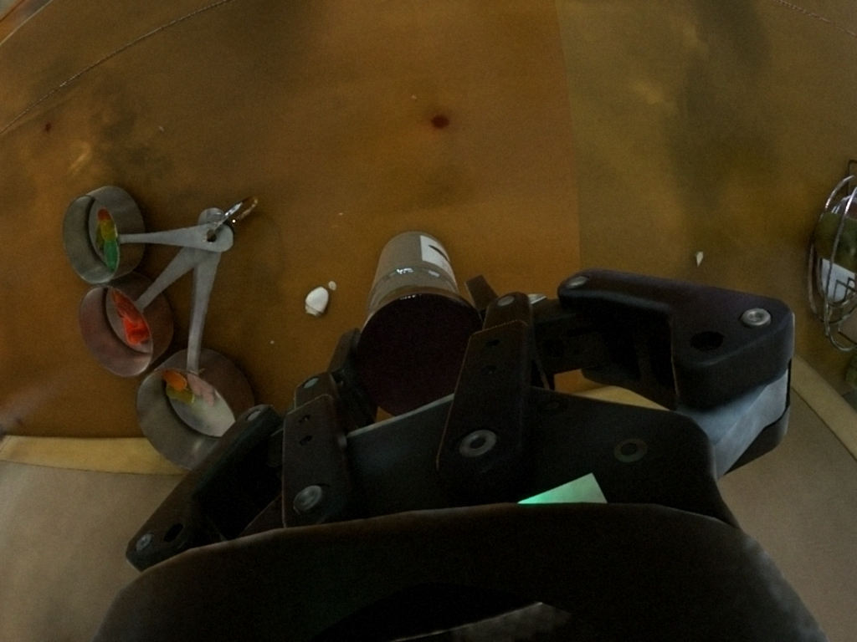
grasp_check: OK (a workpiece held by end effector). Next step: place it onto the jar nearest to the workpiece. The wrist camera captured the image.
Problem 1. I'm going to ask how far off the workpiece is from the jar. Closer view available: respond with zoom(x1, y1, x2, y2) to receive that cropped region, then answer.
zoom(280, 170, 560, 450)
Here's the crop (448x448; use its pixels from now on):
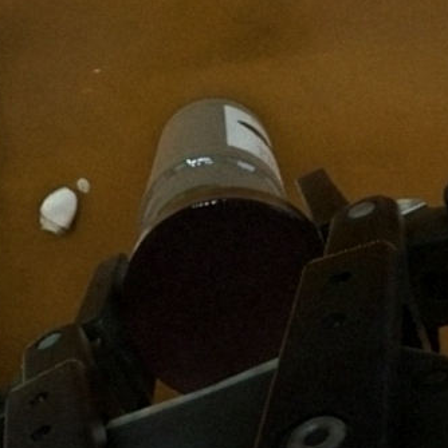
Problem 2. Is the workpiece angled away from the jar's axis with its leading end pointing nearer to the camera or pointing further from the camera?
further
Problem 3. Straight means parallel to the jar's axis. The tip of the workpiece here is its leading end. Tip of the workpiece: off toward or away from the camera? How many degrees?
Away, 9°
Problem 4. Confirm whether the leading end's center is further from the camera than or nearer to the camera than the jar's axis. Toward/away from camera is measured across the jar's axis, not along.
nearer
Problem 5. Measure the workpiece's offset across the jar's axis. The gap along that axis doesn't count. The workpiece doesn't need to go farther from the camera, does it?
Yes, it does.
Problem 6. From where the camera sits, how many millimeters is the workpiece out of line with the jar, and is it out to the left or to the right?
3.6 mm, to the right
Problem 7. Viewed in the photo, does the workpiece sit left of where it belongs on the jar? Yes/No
No
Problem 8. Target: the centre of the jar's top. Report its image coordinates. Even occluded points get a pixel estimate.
[214, 246]
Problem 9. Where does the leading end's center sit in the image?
[232, 288]
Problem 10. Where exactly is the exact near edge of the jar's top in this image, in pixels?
[212, 174]
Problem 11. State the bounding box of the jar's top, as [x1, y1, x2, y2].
[140, 175, 290, 311]
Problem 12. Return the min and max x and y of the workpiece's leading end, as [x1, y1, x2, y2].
[128, 186, 335, 380]
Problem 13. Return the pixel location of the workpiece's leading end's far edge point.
[234, 380]
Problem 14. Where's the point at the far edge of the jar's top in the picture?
[217, 312]
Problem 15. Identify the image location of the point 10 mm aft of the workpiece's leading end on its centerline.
[231, 305]
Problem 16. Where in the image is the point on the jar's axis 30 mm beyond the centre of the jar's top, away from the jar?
[215, 305]
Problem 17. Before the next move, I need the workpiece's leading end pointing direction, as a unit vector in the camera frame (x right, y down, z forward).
[-0.01, -0.27, 0.96]
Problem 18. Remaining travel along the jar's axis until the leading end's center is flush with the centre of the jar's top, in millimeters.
29.9 mm
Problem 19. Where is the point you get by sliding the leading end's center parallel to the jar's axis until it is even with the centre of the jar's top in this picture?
[228, 232]
